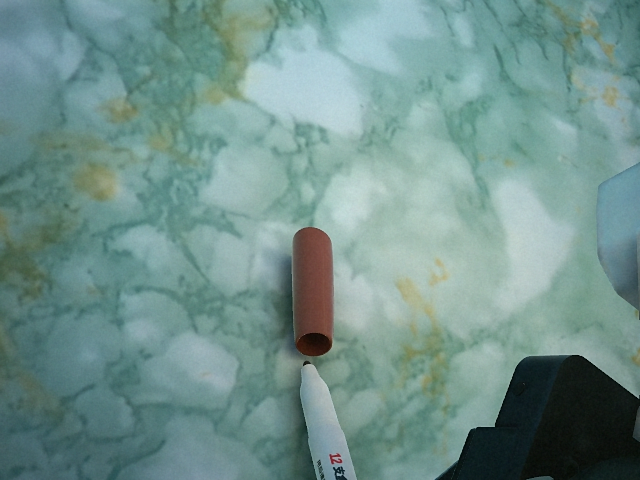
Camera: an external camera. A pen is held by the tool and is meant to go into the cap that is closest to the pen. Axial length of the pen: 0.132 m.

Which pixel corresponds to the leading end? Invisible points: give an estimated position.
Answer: (306, 361)

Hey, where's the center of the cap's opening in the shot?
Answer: (313, 344)

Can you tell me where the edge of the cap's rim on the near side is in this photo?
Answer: (313, 333)

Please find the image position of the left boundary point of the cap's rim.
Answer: (297, 344)

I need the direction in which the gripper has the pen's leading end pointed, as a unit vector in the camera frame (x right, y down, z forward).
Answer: [-0.17, -0.58, 0.79]

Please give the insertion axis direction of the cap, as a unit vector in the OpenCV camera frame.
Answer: [-0.01, -0.70, 0.72]

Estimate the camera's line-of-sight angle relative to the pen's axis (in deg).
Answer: 41°

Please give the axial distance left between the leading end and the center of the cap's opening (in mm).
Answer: 2.5 mm

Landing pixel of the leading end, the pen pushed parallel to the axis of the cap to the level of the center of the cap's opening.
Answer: (306, 355)

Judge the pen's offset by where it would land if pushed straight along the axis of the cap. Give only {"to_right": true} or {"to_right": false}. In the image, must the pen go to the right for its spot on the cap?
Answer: {"to_right": true}

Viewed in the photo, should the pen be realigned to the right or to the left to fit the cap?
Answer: Right

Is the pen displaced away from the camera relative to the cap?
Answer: Yes

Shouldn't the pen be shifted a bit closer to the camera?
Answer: Yes

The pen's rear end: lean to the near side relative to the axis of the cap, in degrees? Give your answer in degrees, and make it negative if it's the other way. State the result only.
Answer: 8

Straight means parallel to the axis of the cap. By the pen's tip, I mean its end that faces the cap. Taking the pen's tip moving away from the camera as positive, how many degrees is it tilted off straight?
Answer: 8°

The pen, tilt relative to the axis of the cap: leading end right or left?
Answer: left

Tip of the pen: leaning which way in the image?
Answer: Left
